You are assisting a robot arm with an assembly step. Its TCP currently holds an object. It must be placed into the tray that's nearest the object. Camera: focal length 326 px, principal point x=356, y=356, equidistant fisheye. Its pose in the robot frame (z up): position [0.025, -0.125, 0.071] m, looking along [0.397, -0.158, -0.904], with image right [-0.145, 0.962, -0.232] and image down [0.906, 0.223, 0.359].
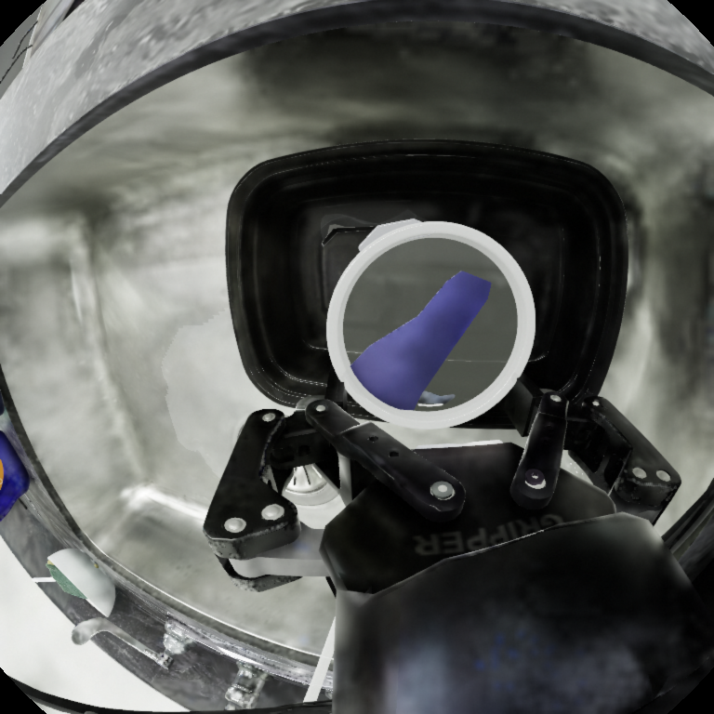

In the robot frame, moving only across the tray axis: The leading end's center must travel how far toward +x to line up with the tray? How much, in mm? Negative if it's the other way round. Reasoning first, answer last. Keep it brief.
Move to the right ≈ -5.2 mm, along [-0.15, 0.99, 0.00]
Move toward the bottom of the picture ≈ -13.5 mm, along [0.99, 0.15, 0.00]
x: -5.2 × -0.15 + -13.5 × 0.99 = -12.6 mm
So: -12.6
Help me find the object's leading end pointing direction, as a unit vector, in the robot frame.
[0.06, -0.20, -0.98]
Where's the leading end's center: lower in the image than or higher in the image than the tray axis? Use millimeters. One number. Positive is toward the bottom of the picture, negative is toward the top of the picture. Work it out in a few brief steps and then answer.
Leading end at x=430, y=333, tray at x=422, y=292
Gap along the axis ≈ 24.0 mm
Pushed straight in, it lands at x=431, y=319
Its miss has a component of 26.3 px toward the bottom of the picture
Scale that way ≈ 1.94 px/mm
Offset = 26.3 / 1.94 = 13.6 mm
So: +13.6
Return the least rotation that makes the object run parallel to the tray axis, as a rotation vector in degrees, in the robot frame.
[12, 4, 0]
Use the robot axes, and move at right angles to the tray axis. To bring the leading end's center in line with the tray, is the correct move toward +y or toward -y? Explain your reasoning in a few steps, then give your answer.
Move to the right ≈ -5.2 mm, along [-0.15, 0.99, 0.00]
Move toward the bottom of the picture ≈ -13.5 mm, along [0.99, 0.15, 0.00]
y: -5.2 × 0.99 + -13.5 × 0.15 = -7.2 mm
So: -y
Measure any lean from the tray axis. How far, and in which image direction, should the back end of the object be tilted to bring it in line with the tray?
12° to the left
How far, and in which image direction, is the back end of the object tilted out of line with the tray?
12° to the right
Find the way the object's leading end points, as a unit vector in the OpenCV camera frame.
[0.02, -0.34, 0.94]
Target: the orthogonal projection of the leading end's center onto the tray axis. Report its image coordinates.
x=420, y=302
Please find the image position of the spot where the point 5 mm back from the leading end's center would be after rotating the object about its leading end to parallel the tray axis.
x=430, y=337
